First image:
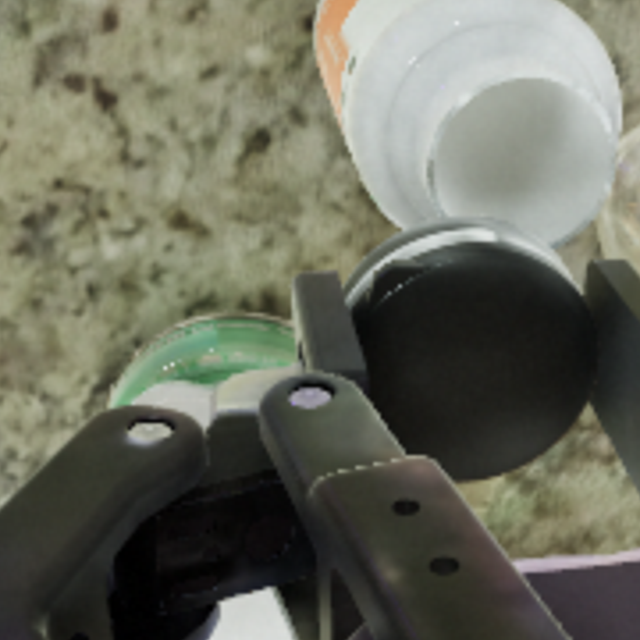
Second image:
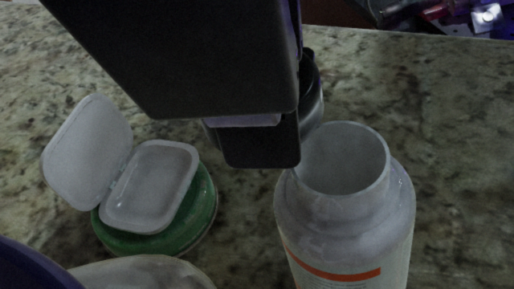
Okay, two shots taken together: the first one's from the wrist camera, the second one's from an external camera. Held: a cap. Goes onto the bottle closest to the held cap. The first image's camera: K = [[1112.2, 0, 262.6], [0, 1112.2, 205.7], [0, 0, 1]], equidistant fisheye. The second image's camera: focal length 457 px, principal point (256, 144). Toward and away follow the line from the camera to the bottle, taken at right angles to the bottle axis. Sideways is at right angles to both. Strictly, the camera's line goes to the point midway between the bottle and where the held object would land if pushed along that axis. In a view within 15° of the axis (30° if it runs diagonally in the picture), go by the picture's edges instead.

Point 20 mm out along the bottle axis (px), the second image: (334, 113)
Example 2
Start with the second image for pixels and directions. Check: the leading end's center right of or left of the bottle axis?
Left
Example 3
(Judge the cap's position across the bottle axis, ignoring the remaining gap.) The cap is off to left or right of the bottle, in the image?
Left
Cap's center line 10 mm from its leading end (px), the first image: (466, 363)
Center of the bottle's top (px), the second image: (338, 156)
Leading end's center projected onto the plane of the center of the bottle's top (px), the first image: (444, 305)
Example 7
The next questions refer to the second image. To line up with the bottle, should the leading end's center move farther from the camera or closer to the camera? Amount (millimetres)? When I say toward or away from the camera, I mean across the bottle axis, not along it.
Closer, 15.8 mm
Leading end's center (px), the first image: (455, 332)
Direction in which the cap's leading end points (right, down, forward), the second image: [0.20, 0.66, 0.72]
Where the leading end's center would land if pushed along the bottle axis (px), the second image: (268, 132)
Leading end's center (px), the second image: (263, 113)
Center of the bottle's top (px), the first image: (523, 166)
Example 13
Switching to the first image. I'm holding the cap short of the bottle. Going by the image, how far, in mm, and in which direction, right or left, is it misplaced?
22.5 mm, left
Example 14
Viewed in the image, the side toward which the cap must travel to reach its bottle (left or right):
Right
